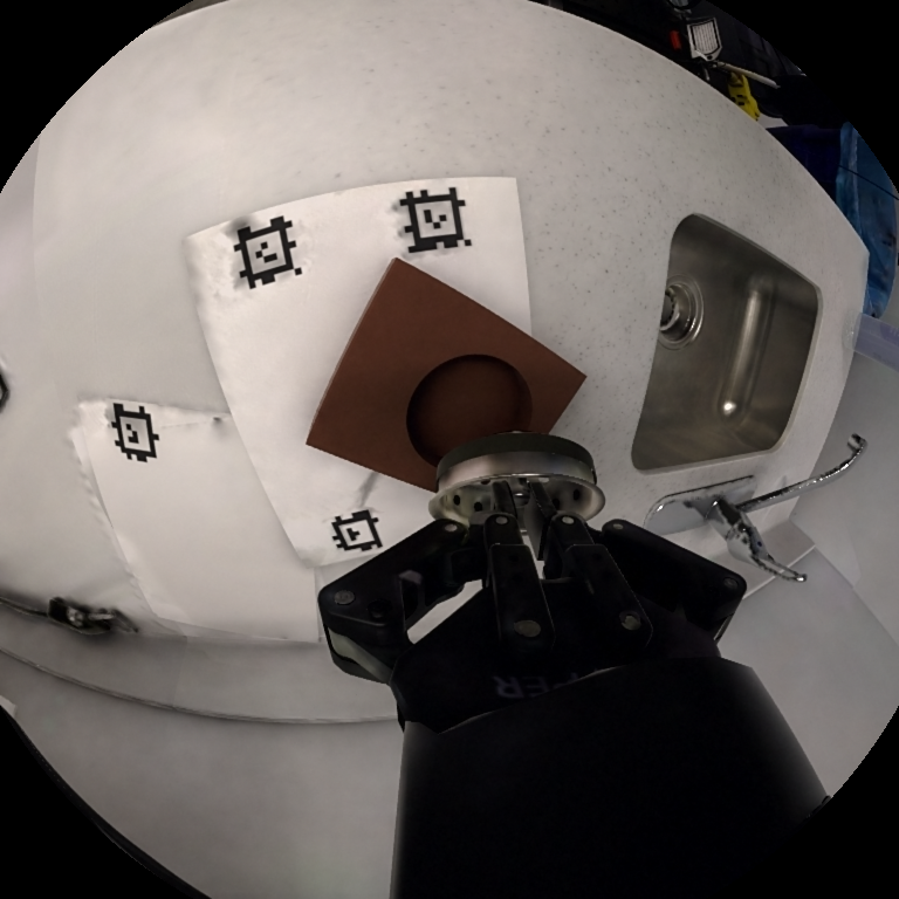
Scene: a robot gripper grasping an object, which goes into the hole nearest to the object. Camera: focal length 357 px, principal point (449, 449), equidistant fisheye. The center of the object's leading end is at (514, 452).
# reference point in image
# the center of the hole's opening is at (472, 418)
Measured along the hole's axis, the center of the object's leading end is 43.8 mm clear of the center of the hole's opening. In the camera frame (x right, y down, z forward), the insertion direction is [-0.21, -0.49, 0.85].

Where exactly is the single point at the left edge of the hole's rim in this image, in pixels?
(406, 423)
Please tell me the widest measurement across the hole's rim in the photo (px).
130
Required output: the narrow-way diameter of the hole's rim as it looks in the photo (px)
114
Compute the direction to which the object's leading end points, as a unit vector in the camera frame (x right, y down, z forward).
[0.04, -0.87, 0.49]
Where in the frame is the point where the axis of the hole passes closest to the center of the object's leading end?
(495, 454)
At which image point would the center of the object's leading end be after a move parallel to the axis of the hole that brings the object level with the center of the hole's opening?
(488, 416)
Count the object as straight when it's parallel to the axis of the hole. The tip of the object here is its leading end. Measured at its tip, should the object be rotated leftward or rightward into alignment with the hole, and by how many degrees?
Leftward, 12.6°
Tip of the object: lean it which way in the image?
Left
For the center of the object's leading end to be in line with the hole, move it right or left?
left
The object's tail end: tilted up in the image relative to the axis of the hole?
no
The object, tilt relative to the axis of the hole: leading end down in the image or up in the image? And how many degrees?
30.8° up
